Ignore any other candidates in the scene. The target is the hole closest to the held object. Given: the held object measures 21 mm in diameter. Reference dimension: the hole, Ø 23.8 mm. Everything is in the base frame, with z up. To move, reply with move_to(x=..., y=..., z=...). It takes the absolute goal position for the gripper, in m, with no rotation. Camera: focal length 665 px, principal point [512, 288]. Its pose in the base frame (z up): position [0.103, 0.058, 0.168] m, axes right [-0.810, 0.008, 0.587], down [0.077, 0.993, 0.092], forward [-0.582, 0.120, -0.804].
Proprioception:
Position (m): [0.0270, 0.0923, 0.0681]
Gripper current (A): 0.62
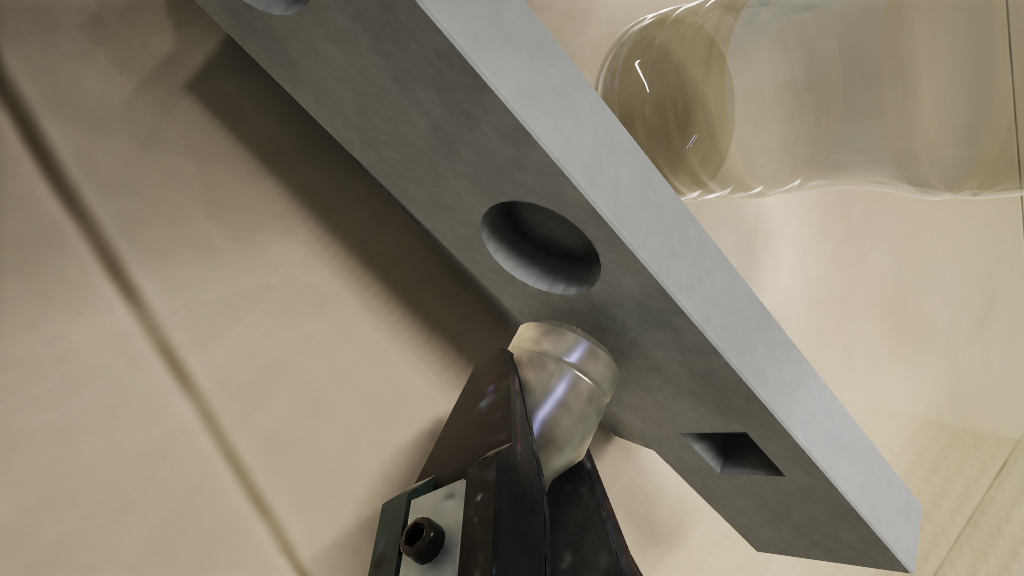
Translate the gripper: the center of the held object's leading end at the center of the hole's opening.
move_to(x=0.0346, y=0.0737, z=0.0677)
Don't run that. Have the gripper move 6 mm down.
move_to(x=0.0270, y=0.0923, z=0.0621)
